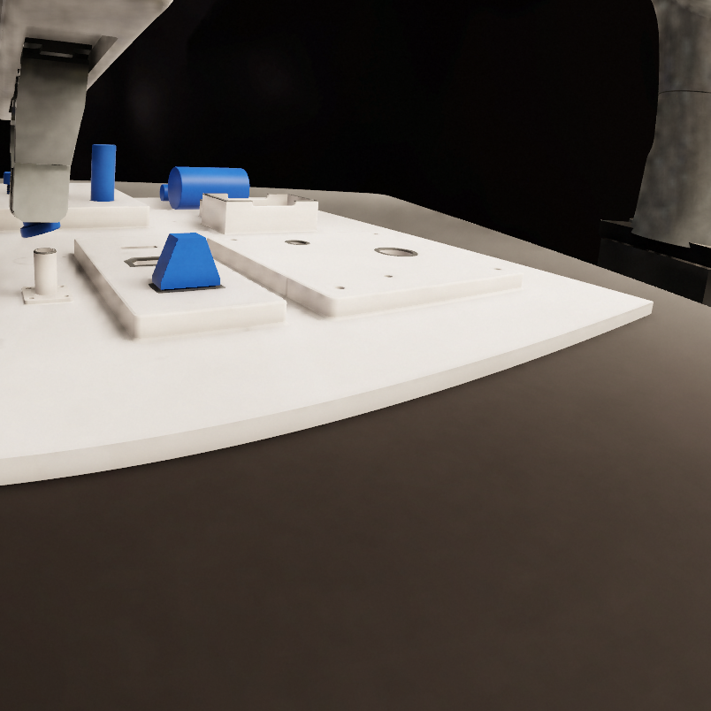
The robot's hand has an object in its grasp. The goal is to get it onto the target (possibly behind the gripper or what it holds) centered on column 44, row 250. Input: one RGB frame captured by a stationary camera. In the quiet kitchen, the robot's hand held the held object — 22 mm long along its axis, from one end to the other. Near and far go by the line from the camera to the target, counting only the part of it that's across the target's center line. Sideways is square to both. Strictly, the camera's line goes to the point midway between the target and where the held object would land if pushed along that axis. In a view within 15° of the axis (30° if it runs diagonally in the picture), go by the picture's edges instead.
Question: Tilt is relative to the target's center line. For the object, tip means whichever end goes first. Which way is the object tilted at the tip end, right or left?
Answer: Right
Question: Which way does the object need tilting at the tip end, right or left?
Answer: Left
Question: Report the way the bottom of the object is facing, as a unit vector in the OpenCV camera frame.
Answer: [0.19, 0.96, 0.20]
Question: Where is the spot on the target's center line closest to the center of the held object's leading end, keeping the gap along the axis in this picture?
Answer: [44, 232]
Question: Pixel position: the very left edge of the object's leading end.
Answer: [21, 238]
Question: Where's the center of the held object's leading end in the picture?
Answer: [41, 232]
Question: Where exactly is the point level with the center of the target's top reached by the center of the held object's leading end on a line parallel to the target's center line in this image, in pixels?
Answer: [41, 250]
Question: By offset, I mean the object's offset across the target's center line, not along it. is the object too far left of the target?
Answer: yes
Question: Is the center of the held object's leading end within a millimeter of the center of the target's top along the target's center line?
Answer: no
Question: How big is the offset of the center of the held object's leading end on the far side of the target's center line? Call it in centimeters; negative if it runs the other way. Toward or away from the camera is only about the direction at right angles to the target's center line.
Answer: -0.1
